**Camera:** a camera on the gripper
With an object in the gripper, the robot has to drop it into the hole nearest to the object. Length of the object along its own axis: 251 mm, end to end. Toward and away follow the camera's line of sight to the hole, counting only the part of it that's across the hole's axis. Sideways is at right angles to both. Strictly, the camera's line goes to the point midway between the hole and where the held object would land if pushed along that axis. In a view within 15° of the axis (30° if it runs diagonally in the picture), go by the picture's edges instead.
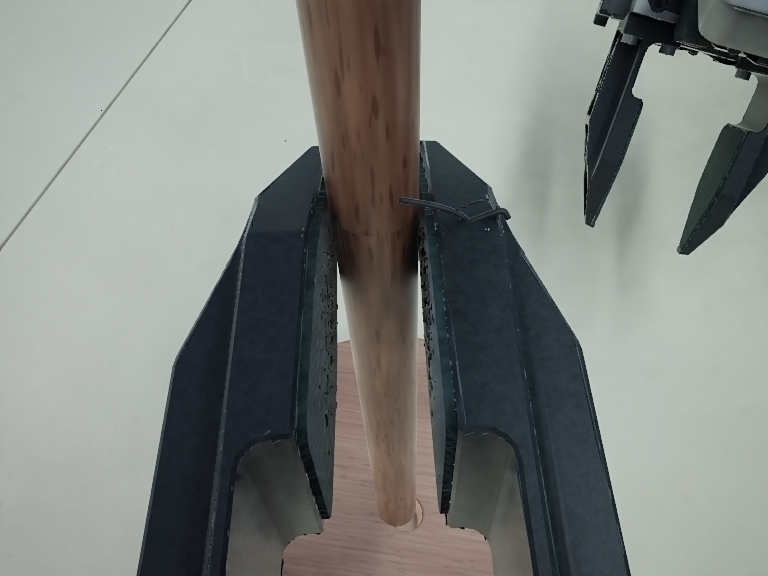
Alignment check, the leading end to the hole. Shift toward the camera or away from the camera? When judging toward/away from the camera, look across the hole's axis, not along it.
away

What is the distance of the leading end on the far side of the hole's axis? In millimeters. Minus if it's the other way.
-11

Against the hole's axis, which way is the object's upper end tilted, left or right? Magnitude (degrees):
left, 7°

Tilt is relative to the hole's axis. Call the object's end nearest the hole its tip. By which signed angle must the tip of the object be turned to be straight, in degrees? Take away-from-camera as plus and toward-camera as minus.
-6°

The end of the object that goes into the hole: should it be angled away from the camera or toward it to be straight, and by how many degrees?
Toward the camera, 6°
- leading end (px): (396, 507)
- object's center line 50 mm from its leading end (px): (392, 454)
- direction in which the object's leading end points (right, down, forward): [0.03, 0.52, 0.85]
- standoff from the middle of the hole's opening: 35 mm
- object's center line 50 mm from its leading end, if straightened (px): (424, 449)
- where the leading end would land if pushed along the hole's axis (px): (382, 536)
